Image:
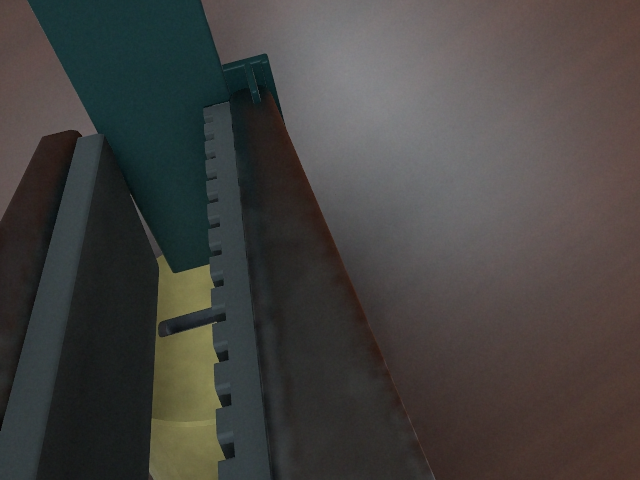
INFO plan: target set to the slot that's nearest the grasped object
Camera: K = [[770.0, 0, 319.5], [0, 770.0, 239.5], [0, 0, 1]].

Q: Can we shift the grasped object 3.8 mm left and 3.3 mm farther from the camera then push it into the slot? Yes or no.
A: No. Tilt the grasped object's rear end 14° farther from the camera, pivoting on its leading end. Then make that move, and push it straight in.
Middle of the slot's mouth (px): [219, 312]
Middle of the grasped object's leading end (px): [225, 256]
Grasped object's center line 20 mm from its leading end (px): [186, 164]
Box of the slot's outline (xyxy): [165, 291, 273, 335]
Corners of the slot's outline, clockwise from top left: [165, 321], [270, 291], [273, 304], [166, 335]
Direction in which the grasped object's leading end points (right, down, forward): [0.14, 0.58, 0.80]
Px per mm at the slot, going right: 6.5
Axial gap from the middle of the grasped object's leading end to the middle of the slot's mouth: 12.5 mm
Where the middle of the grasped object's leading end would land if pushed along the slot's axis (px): [247, 317]
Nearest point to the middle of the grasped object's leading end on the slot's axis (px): [195, 253]
